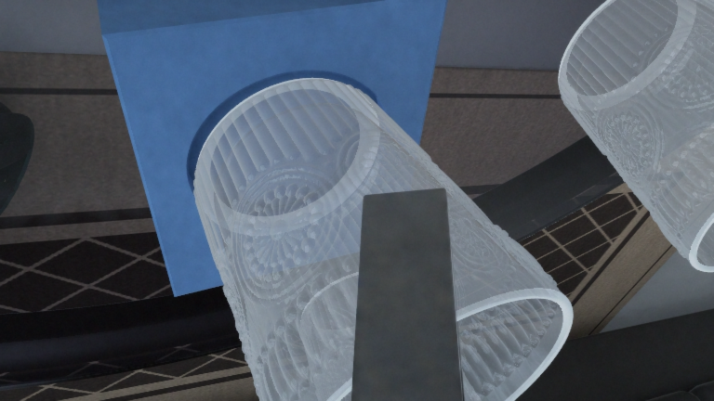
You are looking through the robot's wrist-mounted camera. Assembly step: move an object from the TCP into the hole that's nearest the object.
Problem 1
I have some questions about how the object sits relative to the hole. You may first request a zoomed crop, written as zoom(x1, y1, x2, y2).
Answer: zoom(120, 0, 500, 380)
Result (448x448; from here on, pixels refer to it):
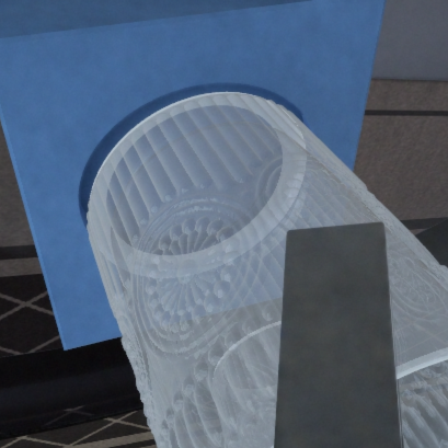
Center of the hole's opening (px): [203, 186]
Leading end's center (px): [198, 185]
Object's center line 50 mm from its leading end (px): [275, 310]
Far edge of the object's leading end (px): [225, 250]
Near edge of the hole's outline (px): [166, 94]
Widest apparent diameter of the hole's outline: 246 px
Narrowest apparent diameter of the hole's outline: 175 px
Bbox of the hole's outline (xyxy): [79, 83, 316, 269]
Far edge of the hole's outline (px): [232, 257]
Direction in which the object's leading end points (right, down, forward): [-0.45, -0.66, 0.61]
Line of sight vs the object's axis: 45 degrees
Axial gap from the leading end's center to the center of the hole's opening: 6.0 mm
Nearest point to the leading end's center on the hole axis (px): [209, 200]
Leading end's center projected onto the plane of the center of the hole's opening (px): [193, 172]
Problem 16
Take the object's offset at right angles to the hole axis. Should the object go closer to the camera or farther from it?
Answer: Farther
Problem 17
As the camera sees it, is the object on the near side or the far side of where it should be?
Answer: the near side
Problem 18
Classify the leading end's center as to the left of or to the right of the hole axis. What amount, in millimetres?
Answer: Left, 1.3 mm
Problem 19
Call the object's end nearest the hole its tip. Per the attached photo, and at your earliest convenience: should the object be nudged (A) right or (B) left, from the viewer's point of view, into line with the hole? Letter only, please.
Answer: A
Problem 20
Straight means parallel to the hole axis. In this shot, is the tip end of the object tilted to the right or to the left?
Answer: It's tilted to the left.
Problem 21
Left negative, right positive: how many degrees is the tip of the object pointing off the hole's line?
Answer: -7°
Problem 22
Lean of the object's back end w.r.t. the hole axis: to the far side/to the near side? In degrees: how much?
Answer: 0 degrees
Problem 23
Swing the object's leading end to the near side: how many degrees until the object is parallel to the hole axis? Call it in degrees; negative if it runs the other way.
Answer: 0
